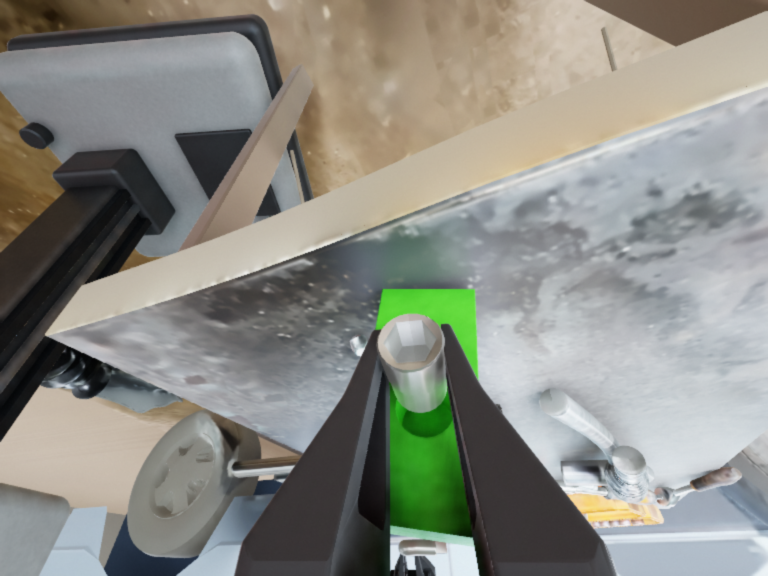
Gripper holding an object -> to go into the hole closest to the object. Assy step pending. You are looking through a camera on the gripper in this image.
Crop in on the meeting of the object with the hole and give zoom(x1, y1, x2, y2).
zoom(340, 300, 500, 460)
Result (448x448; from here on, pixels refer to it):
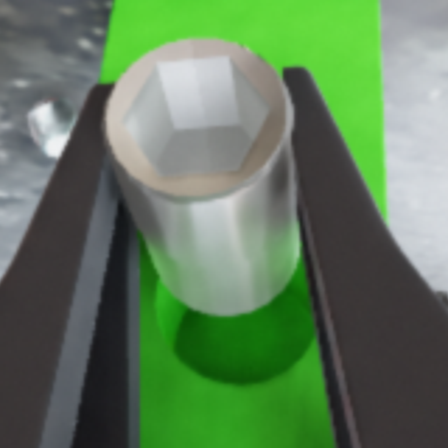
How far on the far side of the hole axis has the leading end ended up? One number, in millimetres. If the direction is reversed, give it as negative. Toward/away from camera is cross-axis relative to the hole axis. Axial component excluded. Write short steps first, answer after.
Leading end at [225, 243], hole at [237, 298]
Gap along the axis ≈ 3.5 mm
Pushed straight in, it lands at [227, 253]
Its miss has a component of 46.4 px farther from the camera
Scale that way ≈ 6.54 px/mm
Offset = 46.4 / 6.54 = 7.1 mm
=> 7.1
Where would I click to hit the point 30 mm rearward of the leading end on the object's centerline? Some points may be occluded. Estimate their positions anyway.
[202, 145]
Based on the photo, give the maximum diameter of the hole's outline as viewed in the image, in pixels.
167 px
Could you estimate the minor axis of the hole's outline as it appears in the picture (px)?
163 px
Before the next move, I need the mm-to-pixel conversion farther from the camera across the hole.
6.8
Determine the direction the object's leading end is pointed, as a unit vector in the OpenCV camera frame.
[0.18, 0.63, 0.76]
